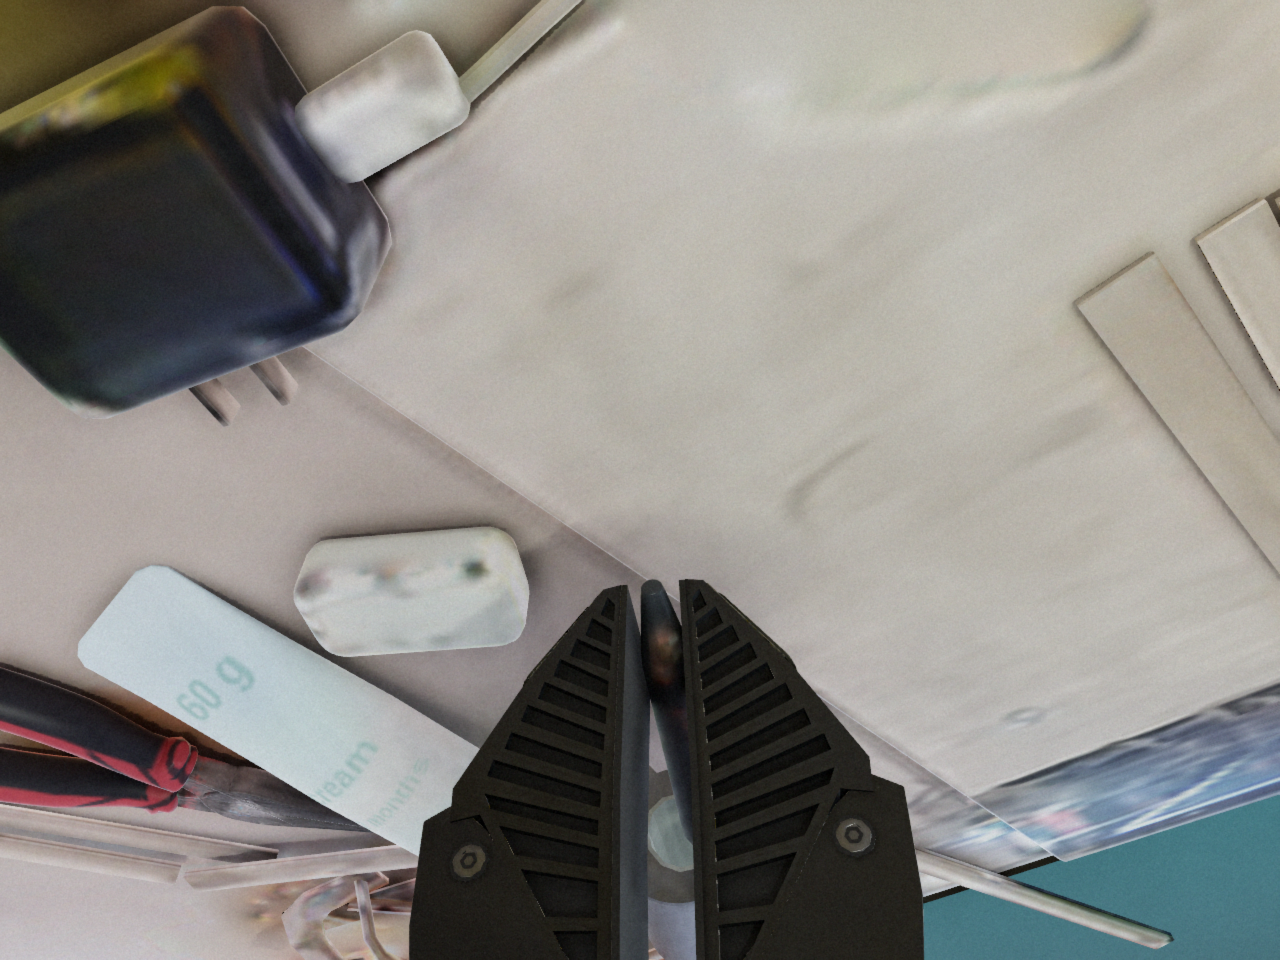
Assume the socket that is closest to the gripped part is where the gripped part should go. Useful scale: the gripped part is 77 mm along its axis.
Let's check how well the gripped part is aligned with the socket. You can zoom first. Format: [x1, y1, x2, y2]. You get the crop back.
[630, 690, 830, 890]
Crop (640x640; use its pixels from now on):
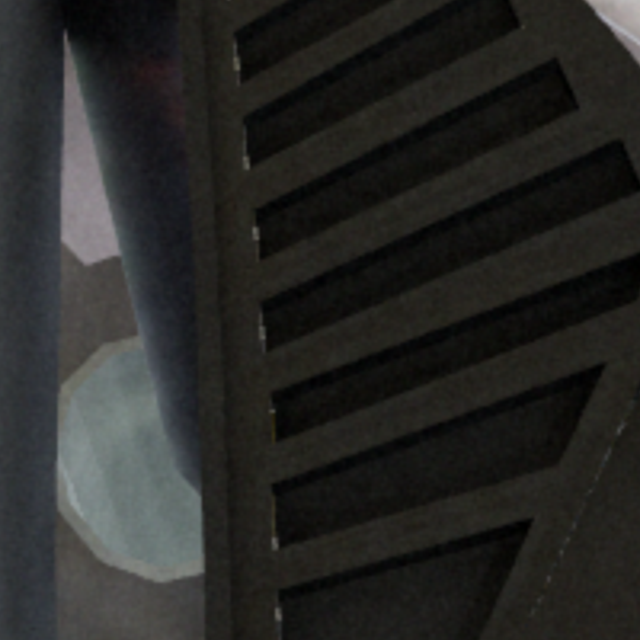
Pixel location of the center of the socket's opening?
(160, 452)
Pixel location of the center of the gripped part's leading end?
(239, 444)
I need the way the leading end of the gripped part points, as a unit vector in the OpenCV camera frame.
[0.16, 0.79, 0.60]
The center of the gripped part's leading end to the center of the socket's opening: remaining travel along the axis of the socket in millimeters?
2.2 mm
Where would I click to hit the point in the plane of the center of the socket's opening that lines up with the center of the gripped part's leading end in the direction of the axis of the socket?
(243, 458)
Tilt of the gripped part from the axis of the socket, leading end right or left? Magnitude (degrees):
2 degrees left
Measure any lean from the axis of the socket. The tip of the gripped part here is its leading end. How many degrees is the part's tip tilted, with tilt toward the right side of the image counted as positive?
-2°
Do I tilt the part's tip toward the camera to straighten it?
No.
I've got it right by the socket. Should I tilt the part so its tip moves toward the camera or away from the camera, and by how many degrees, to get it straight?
Tip away from the camera, 5°
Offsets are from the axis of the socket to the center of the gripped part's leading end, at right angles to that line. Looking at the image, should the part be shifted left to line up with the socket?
Yes
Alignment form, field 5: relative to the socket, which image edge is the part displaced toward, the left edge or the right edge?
Right edge
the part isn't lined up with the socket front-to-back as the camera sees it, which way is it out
forward, toward the camera
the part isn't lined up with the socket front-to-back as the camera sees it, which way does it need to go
back, away from the camera
